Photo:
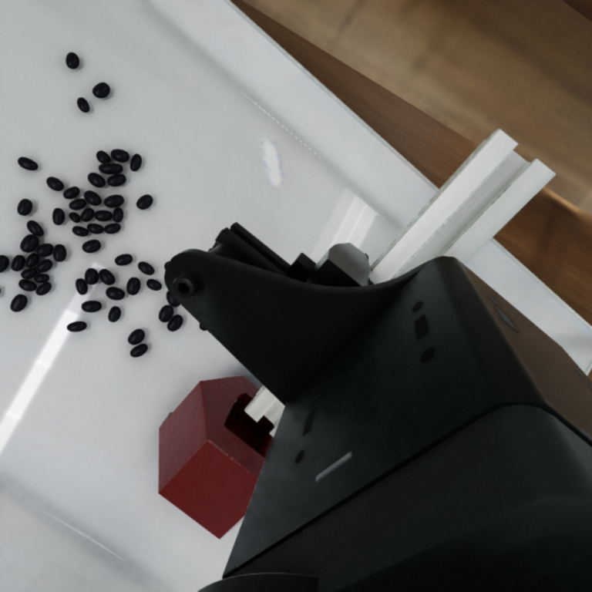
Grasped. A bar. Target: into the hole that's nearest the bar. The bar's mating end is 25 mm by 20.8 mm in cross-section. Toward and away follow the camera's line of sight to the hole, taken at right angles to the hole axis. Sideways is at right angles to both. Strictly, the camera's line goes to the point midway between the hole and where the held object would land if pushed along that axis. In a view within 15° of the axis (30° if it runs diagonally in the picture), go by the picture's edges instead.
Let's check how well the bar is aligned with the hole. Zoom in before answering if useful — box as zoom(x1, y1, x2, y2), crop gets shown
zoom(210, 370, 350, 510)
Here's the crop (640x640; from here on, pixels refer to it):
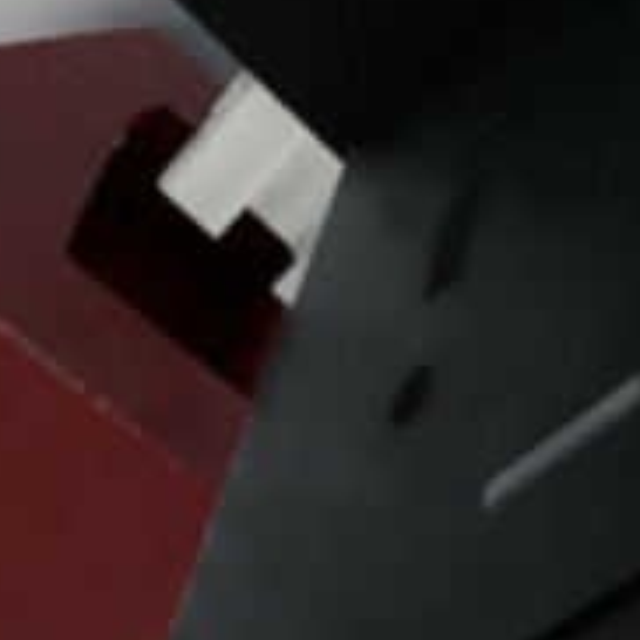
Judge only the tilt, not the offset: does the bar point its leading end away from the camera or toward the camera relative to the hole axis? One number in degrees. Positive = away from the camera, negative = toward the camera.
5
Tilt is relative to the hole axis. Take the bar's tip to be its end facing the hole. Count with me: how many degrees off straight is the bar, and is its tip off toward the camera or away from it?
5 degrees, away from the camera.
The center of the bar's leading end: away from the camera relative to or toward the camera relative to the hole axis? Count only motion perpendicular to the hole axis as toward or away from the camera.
Toward
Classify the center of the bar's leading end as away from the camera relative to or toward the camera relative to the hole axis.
Toward
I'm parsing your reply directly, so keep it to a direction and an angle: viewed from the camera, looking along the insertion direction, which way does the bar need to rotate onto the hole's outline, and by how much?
counterclockwise 8°
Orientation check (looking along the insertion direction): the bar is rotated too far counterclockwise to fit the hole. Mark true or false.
False
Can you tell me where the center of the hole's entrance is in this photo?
x=206, y=241
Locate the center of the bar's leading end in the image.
x=289, y=196
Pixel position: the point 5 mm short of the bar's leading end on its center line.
x=321, y=162
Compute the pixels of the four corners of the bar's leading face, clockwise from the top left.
x=249, y=59, x=408, y=202, x=335, y=360, x=149, y=190
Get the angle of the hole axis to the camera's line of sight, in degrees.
58 deg
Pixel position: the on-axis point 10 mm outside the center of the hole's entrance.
x=273, y=172
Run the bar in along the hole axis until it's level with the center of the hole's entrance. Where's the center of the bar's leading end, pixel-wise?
x=215, y=272
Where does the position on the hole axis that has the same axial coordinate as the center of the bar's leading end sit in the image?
x=278, y=167
